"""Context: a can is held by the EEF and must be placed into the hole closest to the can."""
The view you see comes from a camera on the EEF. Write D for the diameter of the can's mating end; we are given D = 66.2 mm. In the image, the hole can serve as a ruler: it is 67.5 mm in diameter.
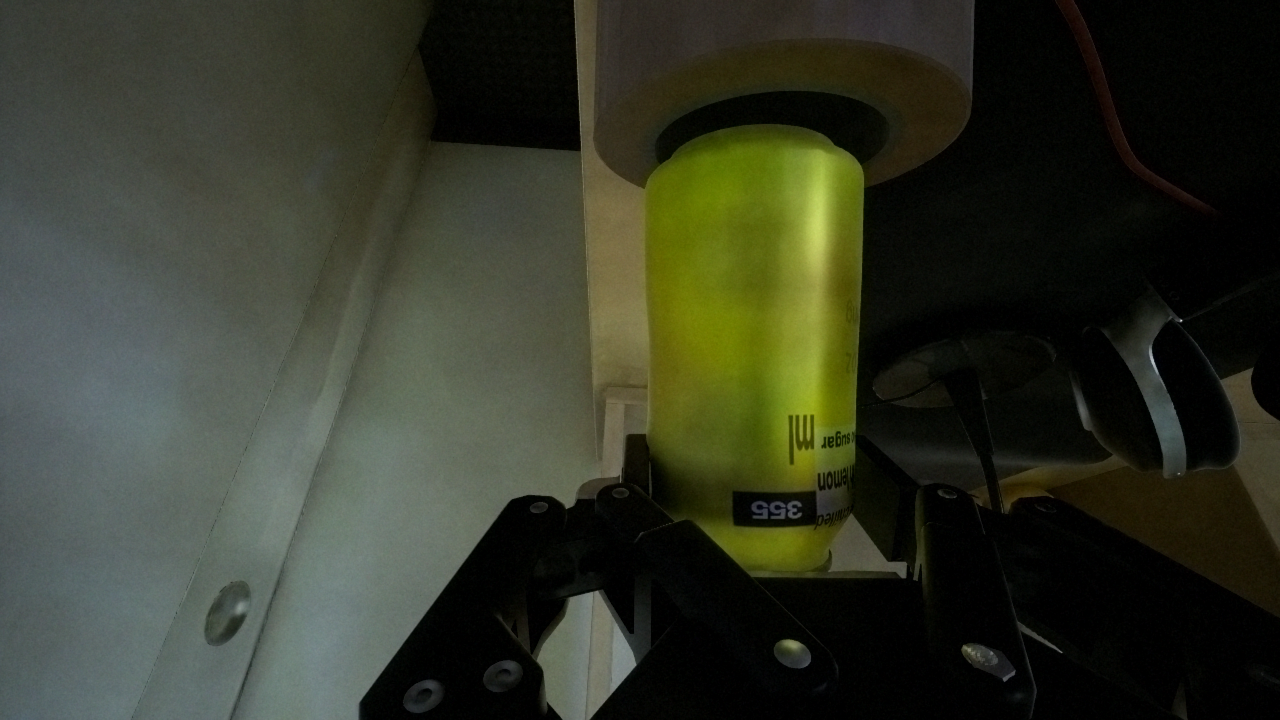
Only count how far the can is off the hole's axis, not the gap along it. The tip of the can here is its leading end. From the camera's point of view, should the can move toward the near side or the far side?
Toward the near side.
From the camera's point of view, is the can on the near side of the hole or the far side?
The far side.
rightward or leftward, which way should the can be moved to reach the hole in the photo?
rightward
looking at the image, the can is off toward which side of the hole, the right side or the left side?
the left side
